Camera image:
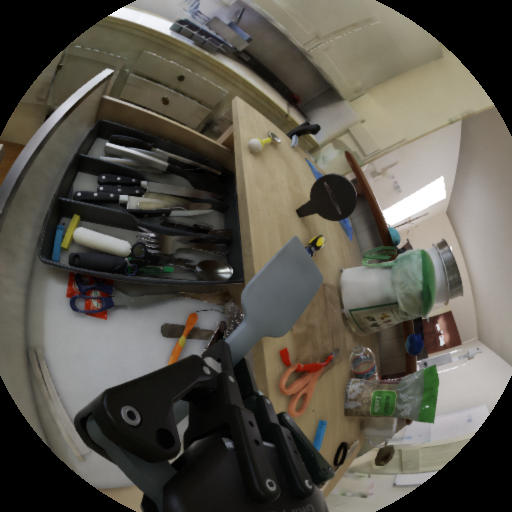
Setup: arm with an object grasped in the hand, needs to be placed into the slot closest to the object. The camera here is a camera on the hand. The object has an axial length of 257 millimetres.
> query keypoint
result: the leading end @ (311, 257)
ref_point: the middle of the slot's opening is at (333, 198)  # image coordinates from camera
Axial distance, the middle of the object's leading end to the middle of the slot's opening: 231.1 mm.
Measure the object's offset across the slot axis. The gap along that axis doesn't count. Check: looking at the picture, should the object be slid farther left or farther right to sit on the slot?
Farther left
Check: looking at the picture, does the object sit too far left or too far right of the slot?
Too far right
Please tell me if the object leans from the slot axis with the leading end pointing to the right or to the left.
right
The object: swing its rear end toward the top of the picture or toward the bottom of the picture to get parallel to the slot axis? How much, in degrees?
21 deg up
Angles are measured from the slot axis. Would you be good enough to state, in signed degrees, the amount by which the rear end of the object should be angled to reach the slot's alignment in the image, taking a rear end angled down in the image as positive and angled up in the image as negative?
-21°
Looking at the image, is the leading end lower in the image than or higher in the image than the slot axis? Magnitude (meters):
0.0055 m lower
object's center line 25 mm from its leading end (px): (296, 277)
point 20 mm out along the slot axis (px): (331, 200)
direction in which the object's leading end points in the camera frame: [0.64, -0.66, 0.39]
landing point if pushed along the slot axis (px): (339, 202)
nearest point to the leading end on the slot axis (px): (298, 248)
